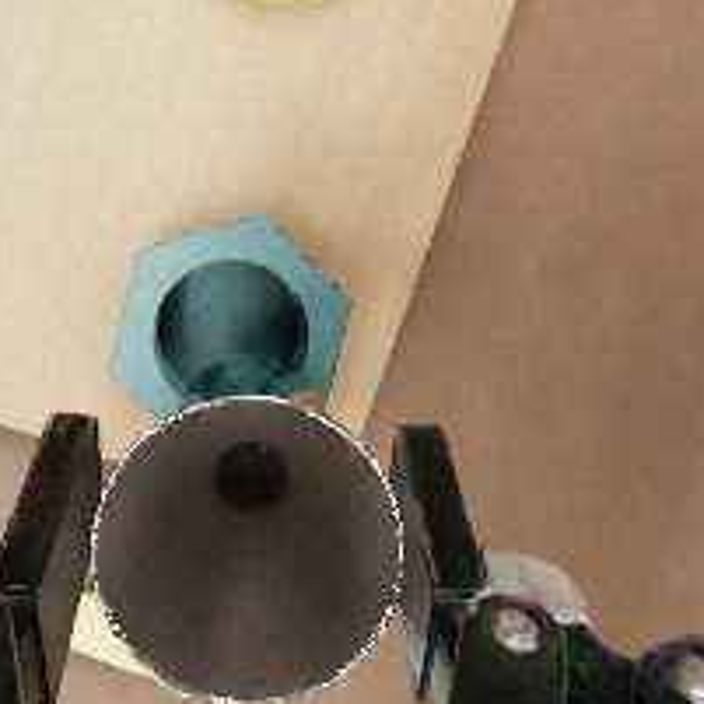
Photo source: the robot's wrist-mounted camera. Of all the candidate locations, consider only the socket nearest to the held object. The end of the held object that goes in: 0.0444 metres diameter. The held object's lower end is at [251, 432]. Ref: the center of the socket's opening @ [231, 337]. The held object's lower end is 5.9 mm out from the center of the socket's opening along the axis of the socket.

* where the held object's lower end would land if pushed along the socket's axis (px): [250, 428]
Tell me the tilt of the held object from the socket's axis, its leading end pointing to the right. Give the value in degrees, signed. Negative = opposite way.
3
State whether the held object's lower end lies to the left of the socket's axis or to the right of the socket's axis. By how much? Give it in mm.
5 mm right
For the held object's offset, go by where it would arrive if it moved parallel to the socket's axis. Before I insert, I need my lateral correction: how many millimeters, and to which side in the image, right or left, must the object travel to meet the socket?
5 mm, left
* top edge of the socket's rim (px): [231, 258]
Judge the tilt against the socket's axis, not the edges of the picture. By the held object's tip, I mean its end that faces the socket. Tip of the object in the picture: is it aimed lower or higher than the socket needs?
lower
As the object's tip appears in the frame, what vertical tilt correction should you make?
Tip tilted up
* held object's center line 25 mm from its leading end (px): [251, 447]
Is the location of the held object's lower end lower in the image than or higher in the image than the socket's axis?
lower
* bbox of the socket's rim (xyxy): [152, 259, 309, 414]
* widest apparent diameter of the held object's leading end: 156 px
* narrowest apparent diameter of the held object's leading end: 154 px
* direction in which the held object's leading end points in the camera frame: [-0.01, -0.03, 1.00]
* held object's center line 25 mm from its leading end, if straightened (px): [256, 452]
